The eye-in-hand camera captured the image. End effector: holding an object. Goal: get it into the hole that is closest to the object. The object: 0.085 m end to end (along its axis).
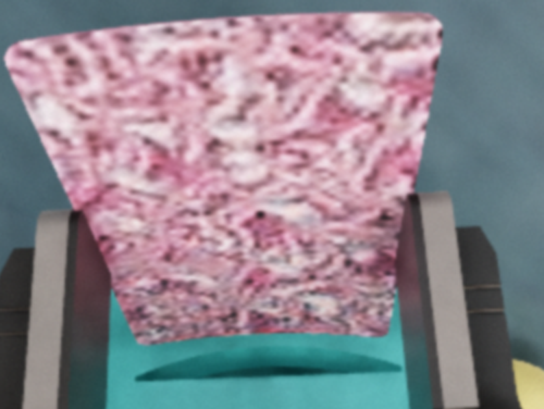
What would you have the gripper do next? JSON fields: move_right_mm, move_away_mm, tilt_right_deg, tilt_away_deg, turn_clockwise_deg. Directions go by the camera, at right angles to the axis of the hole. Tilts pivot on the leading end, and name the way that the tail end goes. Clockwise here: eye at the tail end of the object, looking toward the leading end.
{"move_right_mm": 0.3, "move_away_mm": -4.7, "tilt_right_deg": -1, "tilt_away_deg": -6, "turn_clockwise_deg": 0}
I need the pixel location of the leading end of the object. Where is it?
(262, 337)
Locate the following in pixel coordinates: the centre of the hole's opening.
(267, 361)
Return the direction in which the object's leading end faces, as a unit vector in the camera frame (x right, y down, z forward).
[0.03, 0.45, 0.89]
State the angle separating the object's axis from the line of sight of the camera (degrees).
27
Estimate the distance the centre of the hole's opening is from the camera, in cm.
17.1 cm
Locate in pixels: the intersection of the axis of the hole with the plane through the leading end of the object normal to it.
(267, 356)
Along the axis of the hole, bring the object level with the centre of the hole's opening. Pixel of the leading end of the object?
(263, 342)
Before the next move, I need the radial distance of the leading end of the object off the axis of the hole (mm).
4.7
